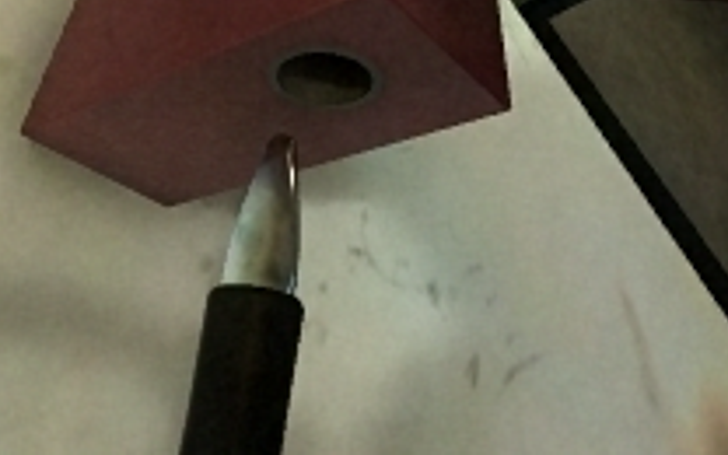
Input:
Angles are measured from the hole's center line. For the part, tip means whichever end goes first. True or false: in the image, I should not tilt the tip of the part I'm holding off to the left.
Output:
False
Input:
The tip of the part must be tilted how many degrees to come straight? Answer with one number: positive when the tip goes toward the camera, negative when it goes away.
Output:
-4°
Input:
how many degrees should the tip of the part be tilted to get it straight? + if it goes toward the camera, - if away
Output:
-4°
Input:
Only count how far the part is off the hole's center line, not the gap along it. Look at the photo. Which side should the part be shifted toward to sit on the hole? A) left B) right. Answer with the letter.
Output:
B
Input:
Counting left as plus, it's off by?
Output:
4.7 mm
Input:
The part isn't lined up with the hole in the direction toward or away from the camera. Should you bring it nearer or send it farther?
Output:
Nearer
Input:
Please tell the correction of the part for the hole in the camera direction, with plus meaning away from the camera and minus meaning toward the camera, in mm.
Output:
-1.7 mm
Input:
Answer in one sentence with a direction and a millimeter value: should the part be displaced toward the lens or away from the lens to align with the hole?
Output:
It should be displaced 1.7 mm toward the lens.
